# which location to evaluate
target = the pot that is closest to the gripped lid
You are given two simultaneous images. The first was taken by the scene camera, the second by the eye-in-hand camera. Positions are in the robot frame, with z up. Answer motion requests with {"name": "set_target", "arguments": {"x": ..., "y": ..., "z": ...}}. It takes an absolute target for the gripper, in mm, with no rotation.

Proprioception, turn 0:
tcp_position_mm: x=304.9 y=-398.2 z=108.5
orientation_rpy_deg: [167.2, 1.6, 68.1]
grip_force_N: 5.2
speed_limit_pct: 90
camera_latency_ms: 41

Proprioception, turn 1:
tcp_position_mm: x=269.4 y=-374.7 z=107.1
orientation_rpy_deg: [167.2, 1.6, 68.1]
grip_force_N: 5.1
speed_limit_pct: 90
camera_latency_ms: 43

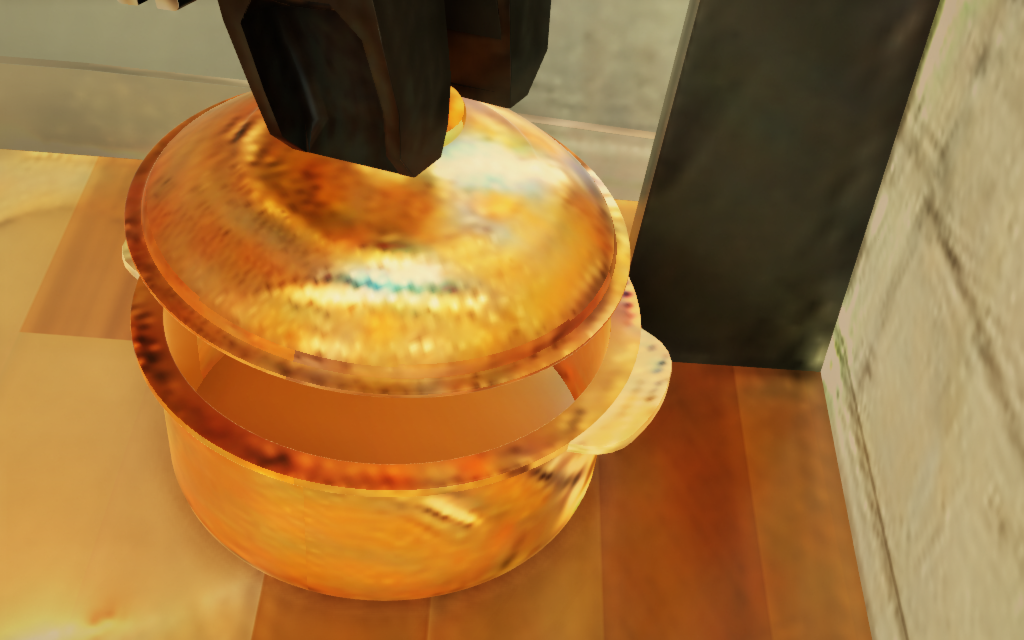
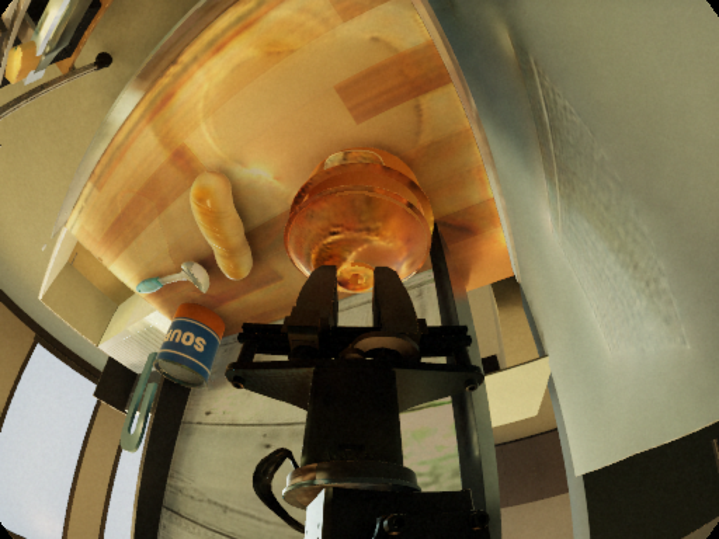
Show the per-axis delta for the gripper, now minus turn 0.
x=-35.5 y=23.5 z=-1.4
